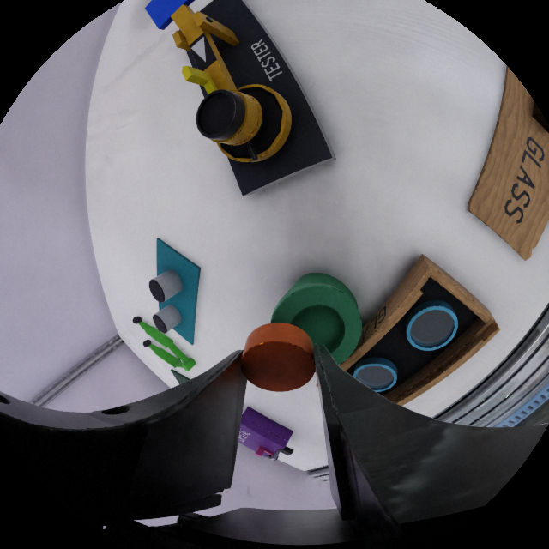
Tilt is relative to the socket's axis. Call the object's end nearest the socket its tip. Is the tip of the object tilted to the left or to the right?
The tip is tilted to the right.
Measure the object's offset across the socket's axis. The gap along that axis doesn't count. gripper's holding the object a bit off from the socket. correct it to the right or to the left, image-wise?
to the right
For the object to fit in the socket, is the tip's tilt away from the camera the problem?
No
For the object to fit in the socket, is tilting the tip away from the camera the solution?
Yes
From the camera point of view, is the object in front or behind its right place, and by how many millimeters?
In front, 6 mm
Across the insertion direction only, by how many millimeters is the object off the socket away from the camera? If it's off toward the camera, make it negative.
-6 mm
